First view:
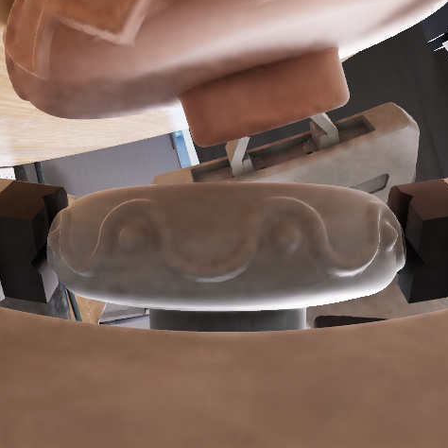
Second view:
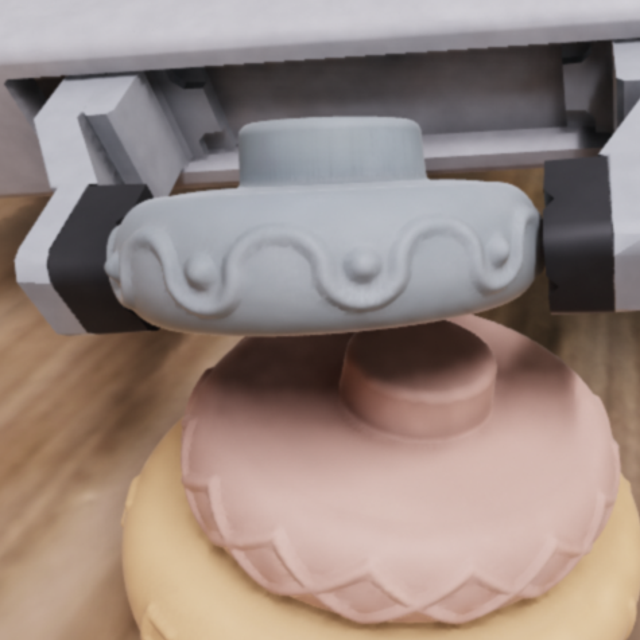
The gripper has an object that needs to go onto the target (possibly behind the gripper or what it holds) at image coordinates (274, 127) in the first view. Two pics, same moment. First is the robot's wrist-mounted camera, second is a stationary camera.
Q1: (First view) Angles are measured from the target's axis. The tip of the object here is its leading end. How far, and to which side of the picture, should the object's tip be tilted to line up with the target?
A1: 14° to the left
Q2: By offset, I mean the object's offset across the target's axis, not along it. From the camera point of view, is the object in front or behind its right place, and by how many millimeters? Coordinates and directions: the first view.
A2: Behind, 11.7 mm
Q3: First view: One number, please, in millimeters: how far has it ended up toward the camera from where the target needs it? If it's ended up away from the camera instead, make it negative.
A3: -11.7 mm
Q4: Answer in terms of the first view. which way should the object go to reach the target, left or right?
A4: right
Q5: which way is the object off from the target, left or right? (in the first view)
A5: left
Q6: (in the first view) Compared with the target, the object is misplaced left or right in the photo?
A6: Left
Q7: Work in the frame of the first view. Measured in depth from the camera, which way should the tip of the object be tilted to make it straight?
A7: Toward the camera
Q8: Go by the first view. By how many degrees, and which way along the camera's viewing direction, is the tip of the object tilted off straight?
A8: 20° away from the camera
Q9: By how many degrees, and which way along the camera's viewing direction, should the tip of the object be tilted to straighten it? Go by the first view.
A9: 20° toward the camera
